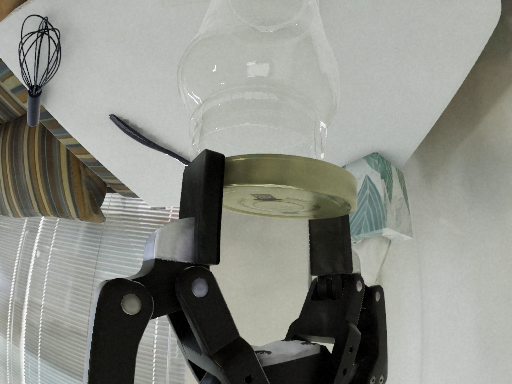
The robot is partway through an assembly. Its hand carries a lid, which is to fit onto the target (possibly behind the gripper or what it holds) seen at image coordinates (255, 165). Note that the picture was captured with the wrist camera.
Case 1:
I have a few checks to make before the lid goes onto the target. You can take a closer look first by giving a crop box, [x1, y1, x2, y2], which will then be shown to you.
[120, 10, 430, 320]
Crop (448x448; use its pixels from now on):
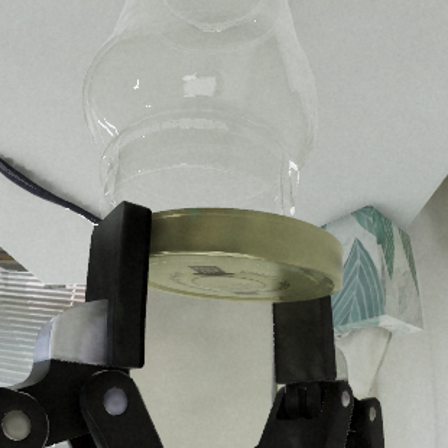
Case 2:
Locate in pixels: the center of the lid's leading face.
[230, 249]
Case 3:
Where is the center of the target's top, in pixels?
[196, 225]
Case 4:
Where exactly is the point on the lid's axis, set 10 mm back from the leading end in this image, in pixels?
[227, 283]
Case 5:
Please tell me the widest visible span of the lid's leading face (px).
226 px
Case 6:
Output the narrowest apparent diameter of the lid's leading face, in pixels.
67 px
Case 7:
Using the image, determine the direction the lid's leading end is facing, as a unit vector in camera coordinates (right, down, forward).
[0.09, -0.97, 0.23]
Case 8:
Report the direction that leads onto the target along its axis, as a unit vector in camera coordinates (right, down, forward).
[0.05, -0.92, 0.40]
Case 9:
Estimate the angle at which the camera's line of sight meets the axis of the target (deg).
61°
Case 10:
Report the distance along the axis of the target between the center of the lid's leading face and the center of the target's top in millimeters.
7.5 mm
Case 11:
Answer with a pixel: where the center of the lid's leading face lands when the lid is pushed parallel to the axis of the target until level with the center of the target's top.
[230, 227]
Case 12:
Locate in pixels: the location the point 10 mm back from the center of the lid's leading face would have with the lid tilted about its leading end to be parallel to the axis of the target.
[229, 281]
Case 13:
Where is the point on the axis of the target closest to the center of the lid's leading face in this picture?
[194, 247]
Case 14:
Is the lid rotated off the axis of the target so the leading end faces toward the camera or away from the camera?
toward
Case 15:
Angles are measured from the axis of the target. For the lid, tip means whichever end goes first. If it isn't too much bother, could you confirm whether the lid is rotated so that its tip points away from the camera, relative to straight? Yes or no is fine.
No
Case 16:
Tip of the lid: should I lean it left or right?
Left.
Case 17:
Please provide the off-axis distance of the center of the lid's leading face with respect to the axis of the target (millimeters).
10.5 mm
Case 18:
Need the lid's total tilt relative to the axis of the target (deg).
10°
